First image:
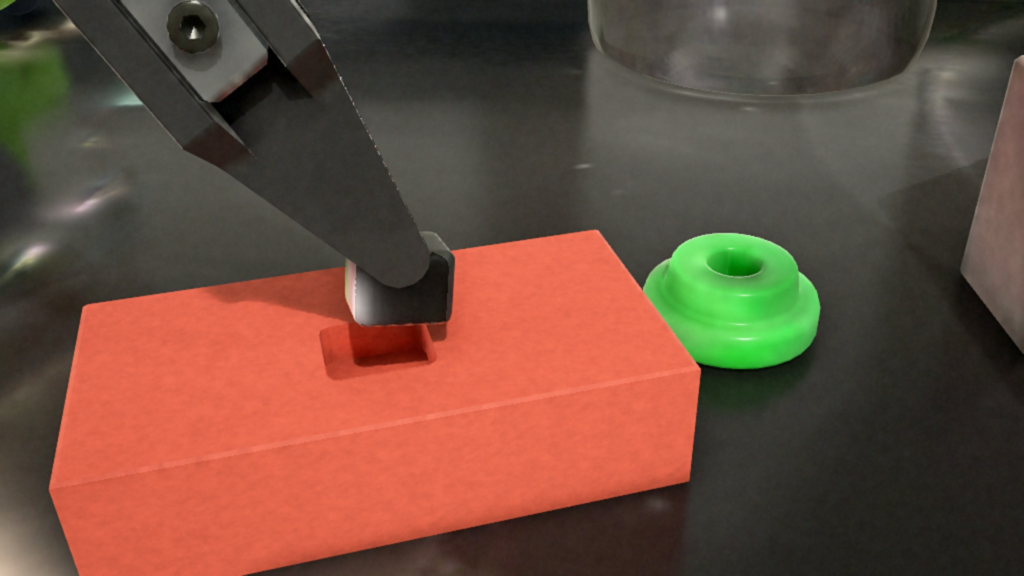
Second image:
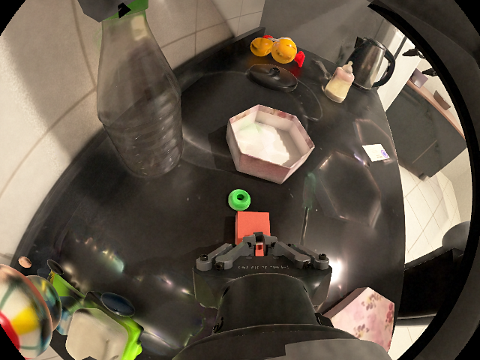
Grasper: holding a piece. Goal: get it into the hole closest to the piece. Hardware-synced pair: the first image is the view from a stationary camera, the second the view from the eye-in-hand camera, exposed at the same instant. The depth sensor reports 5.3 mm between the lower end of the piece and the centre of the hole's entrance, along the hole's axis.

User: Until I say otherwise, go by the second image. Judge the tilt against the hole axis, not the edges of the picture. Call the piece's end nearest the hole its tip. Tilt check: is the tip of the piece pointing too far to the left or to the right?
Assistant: right
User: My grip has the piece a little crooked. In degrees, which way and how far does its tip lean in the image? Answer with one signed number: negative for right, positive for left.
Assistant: -11°
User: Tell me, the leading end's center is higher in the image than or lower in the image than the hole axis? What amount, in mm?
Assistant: Higher, 3.4 mm
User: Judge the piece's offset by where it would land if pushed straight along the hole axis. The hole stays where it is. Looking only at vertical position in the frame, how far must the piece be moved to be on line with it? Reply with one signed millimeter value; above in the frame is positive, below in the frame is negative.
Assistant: -3.4 mm
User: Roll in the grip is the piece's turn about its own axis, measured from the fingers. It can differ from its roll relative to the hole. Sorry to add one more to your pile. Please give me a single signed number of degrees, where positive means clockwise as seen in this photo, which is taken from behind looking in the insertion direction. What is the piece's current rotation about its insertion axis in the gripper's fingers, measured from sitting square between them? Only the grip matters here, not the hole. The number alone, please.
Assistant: -5
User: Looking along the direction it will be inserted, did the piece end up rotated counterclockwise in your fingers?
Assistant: Yes
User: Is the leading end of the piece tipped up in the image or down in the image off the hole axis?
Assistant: Down
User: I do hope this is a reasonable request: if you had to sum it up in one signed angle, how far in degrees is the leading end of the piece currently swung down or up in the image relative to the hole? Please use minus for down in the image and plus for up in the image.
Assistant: -8°
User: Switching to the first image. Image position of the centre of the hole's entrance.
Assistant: (377, 345)
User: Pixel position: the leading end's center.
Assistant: (397, 313)
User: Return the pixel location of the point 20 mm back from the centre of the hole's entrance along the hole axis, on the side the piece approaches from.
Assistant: (364, 225)
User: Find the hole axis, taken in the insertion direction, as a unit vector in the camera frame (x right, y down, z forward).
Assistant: [0.02, 0.85, 0.53]
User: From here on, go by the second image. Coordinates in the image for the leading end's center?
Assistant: (258, 239)
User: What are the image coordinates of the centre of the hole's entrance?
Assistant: (256, 243)
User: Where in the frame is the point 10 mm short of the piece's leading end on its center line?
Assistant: (258, 236)
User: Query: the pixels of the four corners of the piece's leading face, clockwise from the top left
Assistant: (253, 235), (262, 234), (263, 244), (253, 245)
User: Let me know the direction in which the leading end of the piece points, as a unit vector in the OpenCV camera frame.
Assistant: [0.05, 0.64, 0.77]
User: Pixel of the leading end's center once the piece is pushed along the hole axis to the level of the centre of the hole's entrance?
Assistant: (257, 240)
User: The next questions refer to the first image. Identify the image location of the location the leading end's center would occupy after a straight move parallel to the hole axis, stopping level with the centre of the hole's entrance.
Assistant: (400, 343)
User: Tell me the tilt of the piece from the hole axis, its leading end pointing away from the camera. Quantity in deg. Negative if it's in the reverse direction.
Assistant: -12
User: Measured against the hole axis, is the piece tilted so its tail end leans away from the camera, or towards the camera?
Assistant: Away
